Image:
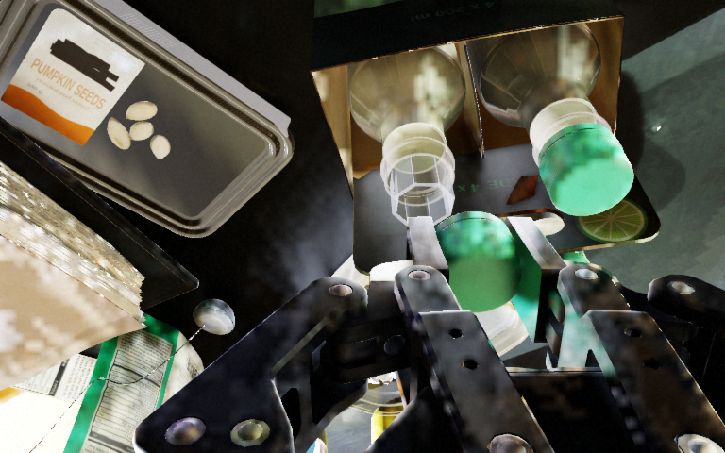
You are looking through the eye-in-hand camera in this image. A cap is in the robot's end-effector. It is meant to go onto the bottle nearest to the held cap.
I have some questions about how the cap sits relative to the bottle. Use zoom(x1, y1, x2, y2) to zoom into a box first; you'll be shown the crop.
zoom(370, 130, 590, 350)
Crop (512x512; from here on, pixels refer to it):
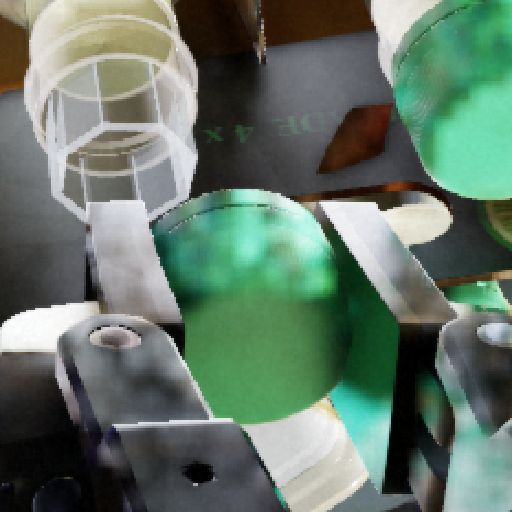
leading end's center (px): (230, 265)
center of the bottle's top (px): (123, 176)
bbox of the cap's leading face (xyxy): [134, 187, 326, 336]
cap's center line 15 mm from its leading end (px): (249, 343)
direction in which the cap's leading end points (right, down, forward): [0.00, -0.61, 0.79]
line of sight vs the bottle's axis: 43.5°
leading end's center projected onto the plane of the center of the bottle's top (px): (211, 179)
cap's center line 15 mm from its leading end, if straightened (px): (250, 354)
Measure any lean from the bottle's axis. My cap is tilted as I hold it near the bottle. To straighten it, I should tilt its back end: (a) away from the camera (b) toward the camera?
a
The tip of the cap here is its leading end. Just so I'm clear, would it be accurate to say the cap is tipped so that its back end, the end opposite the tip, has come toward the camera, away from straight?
Yes
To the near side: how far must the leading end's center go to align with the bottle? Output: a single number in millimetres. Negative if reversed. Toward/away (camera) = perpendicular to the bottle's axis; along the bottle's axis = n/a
3.7
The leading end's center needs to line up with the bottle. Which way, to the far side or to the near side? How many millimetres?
near side, 3.7 mm
